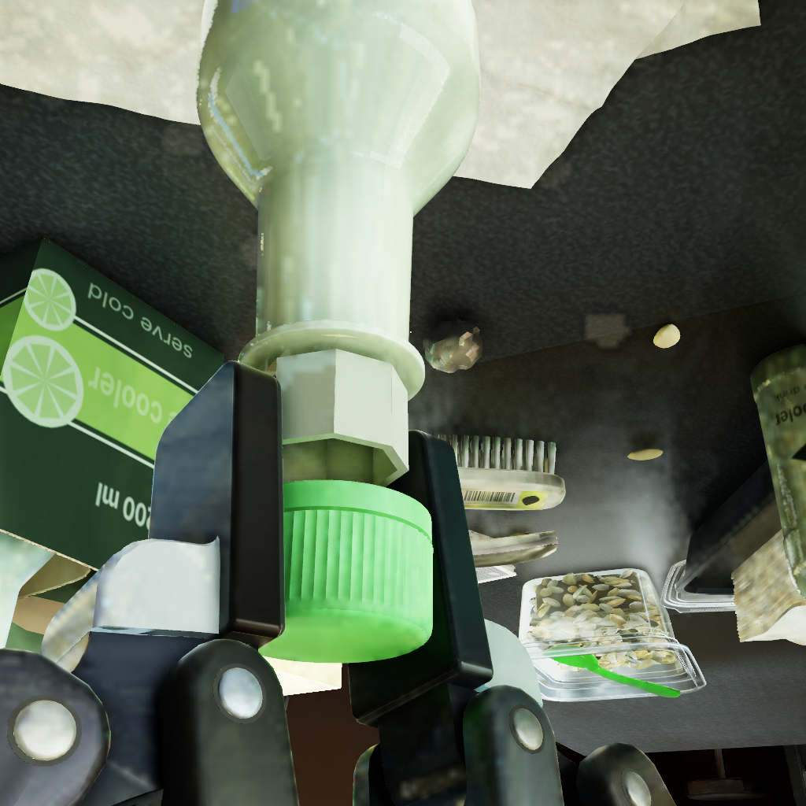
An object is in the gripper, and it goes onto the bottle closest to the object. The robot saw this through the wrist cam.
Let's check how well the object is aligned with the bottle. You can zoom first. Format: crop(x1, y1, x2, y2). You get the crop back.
crop(190, 360, 480, 650)
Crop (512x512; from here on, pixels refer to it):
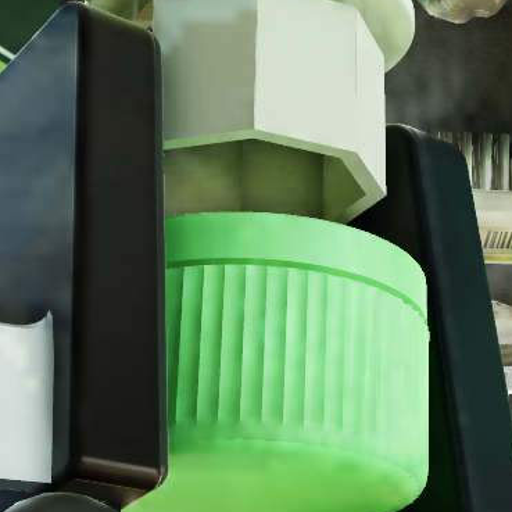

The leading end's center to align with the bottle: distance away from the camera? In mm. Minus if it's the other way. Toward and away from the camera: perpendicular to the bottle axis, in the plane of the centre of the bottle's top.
-0.5
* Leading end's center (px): (249, 282)
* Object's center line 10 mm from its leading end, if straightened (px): (243, 415)
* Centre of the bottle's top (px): (247, 191)
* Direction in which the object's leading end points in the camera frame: [0.00, -0.88, 0.48]
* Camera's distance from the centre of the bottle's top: 12.4 cm
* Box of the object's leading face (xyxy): [69, 210, 425, 341]
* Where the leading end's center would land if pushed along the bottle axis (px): (252, 193)
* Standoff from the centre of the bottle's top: 7.1 mm
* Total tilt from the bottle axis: 1°
